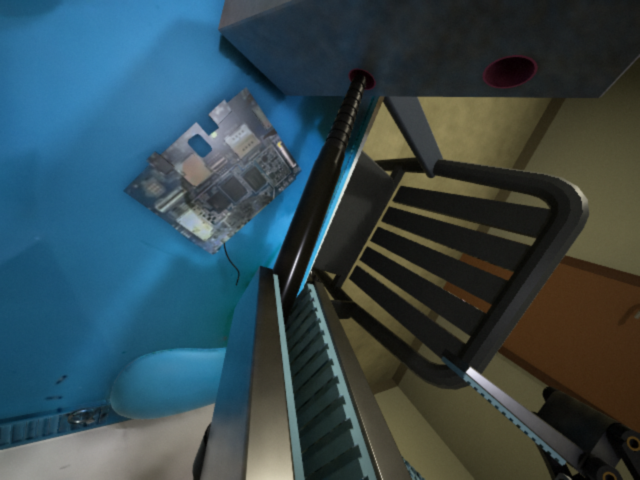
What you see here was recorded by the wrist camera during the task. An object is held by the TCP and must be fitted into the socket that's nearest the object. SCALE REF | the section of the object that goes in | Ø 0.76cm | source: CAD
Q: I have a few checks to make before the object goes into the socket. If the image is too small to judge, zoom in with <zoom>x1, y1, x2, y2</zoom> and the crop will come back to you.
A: <zoom>300, 20, 420, 140</zoom>
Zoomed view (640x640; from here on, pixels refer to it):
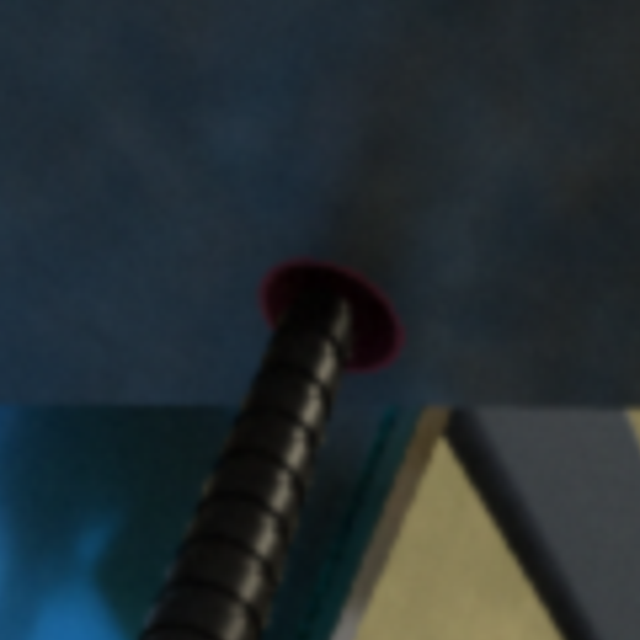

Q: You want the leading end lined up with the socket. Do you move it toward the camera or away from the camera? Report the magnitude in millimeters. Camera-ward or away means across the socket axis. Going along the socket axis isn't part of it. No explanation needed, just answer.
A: 2 mm away

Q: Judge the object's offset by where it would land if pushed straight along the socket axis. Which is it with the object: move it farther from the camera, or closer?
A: Move it farther from the camera, 2 mm.

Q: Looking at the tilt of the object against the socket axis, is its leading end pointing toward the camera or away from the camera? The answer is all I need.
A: Away

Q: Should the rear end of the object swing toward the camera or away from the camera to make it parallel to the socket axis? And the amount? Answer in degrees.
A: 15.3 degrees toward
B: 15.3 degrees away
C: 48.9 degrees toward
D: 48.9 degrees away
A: B

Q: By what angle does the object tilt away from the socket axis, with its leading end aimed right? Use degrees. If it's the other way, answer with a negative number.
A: -0.5

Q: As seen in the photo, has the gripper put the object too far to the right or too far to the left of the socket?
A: It has put it too far to the left.

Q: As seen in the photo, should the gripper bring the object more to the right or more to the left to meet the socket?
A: It should bring it more to the right.

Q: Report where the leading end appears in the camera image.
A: (321, 316)

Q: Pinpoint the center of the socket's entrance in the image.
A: (330, 319)

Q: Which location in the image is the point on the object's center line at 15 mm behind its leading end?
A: (262, 476)

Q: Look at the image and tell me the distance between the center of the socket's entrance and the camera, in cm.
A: 11.5 cm

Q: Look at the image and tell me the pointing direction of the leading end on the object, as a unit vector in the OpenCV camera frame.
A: [0.34, -0.94, 0.08]

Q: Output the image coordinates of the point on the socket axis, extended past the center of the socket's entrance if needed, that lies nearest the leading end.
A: (324, 335)

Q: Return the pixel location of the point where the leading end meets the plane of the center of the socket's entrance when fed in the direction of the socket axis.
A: (327, 300)
